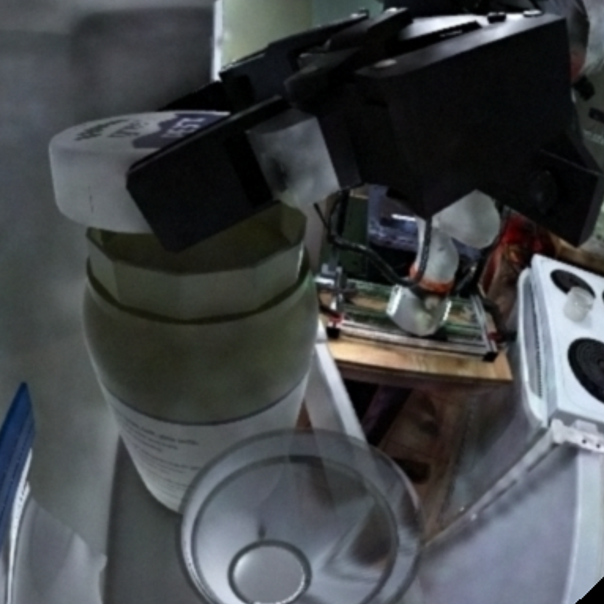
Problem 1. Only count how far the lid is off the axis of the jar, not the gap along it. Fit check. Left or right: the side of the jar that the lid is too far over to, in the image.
Left
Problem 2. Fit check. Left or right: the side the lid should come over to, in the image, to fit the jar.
Right
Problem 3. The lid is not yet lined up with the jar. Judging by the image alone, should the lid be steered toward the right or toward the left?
Toward the right
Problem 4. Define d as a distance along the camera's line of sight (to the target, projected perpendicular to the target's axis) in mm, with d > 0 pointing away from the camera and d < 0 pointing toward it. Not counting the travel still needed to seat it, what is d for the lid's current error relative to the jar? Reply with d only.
12.2
